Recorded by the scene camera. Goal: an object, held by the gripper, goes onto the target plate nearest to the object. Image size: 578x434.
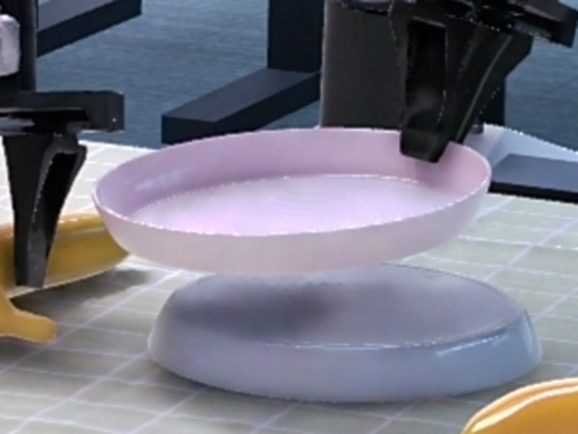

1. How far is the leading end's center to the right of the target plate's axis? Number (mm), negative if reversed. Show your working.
Leading end at (294, 226), target plate at (346, 302)
Gap along the axis ≈ 40.3 mm
Pushed straight on, it lands at (293, 310)
Its miss has a component of 52.9 px to the left
Scale that way ≈ 2.15 px/mm
Offset = 52.9 / 2.15 = 24.6 mm
Final answer: -24.6
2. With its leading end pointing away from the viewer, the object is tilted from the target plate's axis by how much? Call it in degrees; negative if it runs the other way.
2
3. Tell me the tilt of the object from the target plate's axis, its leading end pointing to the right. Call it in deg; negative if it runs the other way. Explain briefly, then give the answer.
Leading end at (294, 226)
20 mm back along its center line: (292, 184)
If it were straight, that would be at (295, 184)
The difference has a component of 3.2 px to the left
At about 2.17 px/mm, that's 3.2 / 2.17 = 1.5 mm
Its tail end leans asin(1.5 / 20) = 4° that way, so its leading end points to the right
Final answer: 4
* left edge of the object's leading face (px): (115, 235)
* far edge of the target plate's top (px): (346, 258)
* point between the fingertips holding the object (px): (423, 159)
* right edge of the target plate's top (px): (523, 305)
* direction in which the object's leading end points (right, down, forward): [0.04, 0.95, 0.30]
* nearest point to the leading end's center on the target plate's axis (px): (348, 218)
